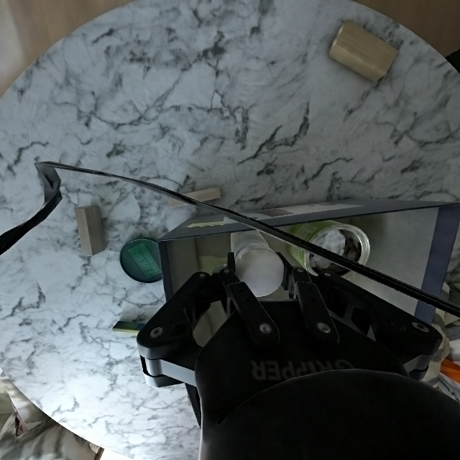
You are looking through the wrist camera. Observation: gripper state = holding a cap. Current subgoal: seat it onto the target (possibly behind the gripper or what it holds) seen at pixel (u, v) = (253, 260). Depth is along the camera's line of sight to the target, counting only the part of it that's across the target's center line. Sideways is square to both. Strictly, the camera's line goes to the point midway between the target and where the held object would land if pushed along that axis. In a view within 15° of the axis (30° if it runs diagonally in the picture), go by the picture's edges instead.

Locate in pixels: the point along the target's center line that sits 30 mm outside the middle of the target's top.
(258, 275)
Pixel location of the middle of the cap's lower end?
(256, 267)
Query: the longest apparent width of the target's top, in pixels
37 px
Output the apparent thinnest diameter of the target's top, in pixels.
33 px
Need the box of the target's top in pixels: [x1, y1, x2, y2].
[234, 242, 271, 276]
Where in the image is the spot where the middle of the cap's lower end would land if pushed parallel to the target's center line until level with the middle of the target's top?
(253, 259)
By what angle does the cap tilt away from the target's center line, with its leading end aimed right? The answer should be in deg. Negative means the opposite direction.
-3
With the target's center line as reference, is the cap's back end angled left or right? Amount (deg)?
Right, 3°
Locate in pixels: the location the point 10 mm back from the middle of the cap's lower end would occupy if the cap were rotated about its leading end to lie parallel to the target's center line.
(258, 273)
